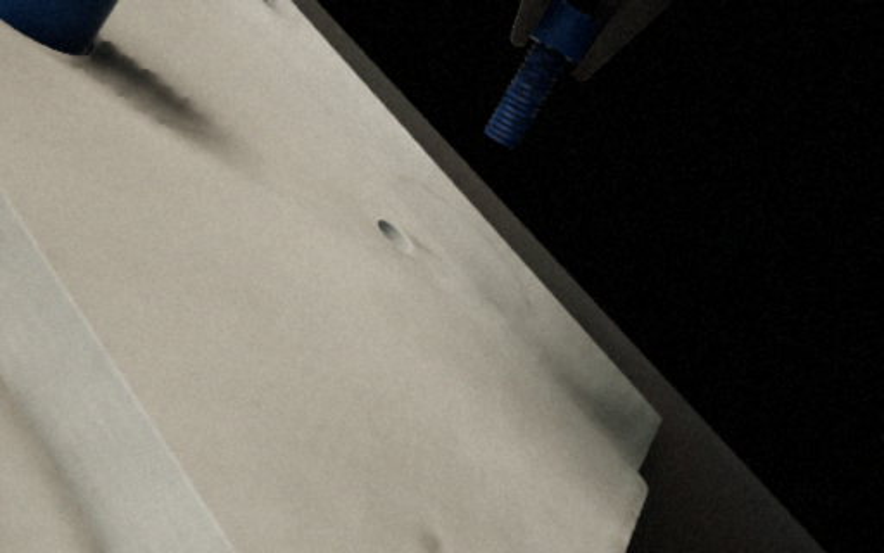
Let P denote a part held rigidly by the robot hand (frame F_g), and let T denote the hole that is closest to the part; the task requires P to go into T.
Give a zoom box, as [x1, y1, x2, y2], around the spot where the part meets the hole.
[370, 0, 730, 360]
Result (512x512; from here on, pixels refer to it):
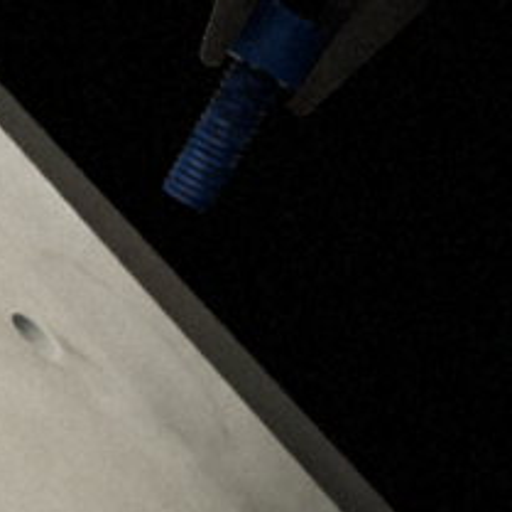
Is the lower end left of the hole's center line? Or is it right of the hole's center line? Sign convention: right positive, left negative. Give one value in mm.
2.5
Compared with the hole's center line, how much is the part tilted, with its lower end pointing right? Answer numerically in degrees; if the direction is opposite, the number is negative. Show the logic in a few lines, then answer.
Lower end at [185, 199]
20 mm back along its center line: [259, 69]
If it were straight, that would be at [287, 91]
The difference has a component of 34.7 px left
At about 7.38 px/mm, that's 34.7 / 7.38 = 4.7 mm
Its upper end leans asin(4.7 / 20) = 14° that way, so its lower end points right
So: 14
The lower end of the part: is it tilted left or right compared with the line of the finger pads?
Left
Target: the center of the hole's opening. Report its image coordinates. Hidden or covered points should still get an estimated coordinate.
[35, 334]
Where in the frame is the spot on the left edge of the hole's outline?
[13, 314]
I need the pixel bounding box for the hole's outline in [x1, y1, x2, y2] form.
[12, 313, 57, 355]
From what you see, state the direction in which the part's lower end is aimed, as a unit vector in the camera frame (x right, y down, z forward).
[-0.48, 0.81, 0.33]
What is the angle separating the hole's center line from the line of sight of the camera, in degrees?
71
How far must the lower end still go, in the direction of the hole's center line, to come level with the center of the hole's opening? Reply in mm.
30.1 mm
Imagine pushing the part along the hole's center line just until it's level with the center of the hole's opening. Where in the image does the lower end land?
[48, 344]
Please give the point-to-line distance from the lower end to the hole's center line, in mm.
2.6
